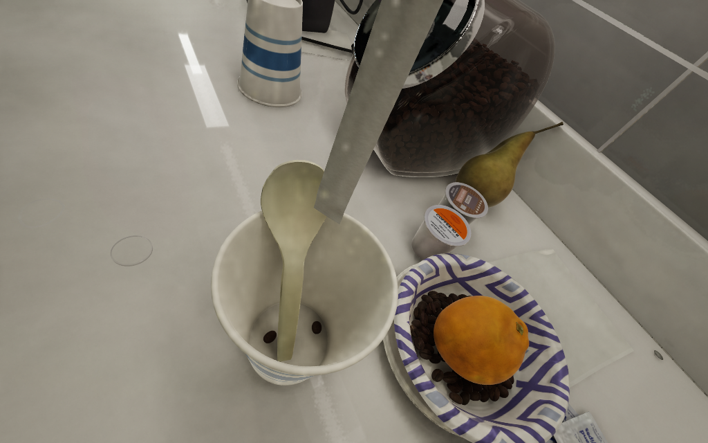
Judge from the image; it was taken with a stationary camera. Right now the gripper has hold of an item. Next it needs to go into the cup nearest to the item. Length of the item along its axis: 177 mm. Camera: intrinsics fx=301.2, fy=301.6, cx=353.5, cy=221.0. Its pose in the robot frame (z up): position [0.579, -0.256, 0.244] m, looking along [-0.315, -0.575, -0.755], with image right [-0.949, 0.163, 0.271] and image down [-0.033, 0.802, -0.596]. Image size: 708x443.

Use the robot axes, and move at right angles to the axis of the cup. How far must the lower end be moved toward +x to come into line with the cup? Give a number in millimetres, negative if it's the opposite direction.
0.6
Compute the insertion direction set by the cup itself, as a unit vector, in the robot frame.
[0.00, 0.00, -1.00]
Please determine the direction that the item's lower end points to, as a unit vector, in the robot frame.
[0.05, 0.00, -1.00]
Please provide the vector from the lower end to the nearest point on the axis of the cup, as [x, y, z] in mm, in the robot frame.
[0.6, 8.0, 0.0]
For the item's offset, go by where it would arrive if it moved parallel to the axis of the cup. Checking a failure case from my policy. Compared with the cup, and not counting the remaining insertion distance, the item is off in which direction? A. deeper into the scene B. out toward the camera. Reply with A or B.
A
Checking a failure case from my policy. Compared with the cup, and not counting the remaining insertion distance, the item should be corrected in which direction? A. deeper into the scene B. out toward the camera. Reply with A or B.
B
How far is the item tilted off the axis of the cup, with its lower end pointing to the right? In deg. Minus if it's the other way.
-3
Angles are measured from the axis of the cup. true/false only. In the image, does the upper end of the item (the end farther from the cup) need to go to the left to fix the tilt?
true
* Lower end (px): (326, 215)
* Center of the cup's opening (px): (312, 273)
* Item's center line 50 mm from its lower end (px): (369, 110)
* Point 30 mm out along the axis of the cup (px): (324, 238)
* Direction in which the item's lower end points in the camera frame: [-0.32, 0.59, 0.74]
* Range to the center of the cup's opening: 14.9 cm
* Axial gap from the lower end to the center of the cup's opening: 34.9 mm
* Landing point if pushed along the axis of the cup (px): (312, 258)
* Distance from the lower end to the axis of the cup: 8.0 mm
